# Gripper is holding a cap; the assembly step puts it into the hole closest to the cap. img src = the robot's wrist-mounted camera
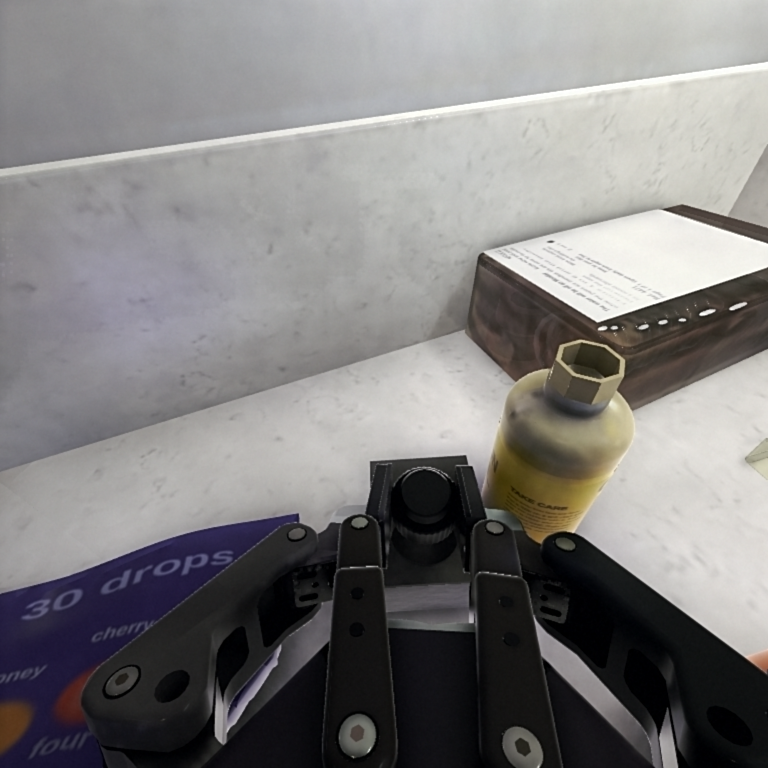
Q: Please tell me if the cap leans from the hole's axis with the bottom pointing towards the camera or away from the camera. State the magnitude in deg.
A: 8.5 degrees away

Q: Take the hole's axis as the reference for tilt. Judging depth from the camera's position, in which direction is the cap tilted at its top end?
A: Toward the camera's position

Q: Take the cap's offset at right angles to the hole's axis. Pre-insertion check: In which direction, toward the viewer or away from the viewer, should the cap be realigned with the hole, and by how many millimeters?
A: Toward the viewer, 2.0 mm

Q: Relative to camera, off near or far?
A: Far

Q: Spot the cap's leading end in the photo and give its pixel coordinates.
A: [424, 510]

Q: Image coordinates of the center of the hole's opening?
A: [424, 529]

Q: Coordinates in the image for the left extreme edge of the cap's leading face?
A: [391, 507]

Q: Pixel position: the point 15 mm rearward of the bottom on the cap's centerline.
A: [425, 496]

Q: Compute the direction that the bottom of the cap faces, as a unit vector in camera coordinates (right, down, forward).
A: [0.07, 0.61, 0.79]

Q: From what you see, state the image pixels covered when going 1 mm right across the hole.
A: 2.3

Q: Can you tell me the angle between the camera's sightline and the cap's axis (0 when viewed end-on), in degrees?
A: 19.3

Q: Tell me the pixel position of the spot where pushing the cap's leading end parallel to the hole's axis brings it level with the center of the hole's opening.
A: [423, 525]

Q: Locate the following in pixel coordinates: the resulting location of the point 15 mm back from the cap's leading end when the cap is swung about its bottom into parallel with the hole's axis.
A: [425, 491]

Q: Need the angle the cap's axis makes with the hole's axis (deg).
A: 8.5
